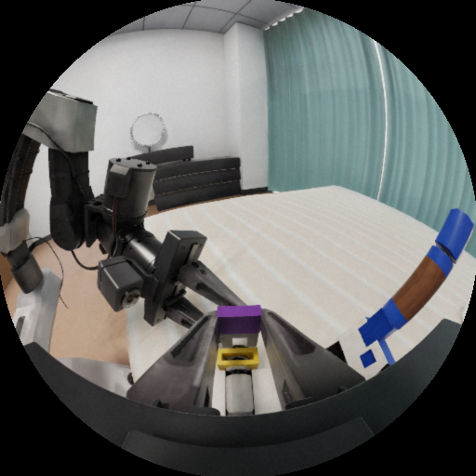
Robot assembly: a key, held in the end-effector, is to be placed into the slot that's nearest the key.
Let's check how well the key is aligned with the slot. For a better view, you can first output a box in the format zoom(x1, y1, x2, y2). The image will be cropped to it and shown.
zoom(200, 300, 300, 400)
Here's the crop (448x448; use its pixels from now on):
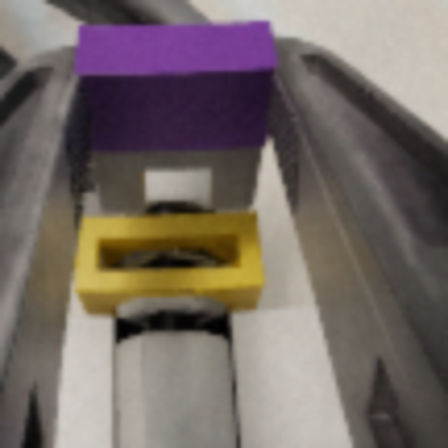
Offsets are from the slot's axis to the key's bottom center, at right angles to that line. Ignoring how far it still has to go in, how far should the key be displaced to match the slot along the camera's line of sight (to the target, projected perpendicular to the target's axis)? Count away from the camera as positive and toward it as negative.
-3.3 mm
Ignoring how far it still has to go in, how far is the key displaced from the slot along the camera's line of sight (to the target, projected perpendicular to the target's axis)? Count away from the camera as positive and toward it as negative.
+3.3 mm
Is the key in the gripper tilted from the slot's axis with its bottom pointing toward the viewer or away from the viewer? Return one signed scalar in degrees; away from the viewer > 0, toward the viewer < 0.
-6
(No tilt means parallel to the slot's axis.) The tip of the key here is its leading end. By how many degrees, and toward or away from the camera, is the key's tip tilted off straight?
6 degrees, toward the camera.
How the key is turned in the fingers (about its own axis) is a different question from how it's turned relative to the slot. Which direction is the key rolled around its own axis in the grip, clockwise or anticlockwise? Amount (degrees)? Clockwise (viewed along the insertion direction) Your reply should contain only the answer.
1° clockwise
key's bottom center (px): [176, 209]
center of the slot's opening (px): [168, 254]
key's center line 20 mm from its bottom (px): [176, 146]
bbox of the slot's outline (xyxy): [96, 234, 242, 271]
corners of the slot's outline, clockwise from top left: [97, 238], [239, 234], [242, 266], [96, 271]
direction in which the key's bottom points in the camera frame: [0.01, 0.91, 0.42]
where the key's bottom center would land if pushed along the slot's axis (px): [177, 236]
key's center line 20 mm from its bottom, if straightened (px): [175, 158]
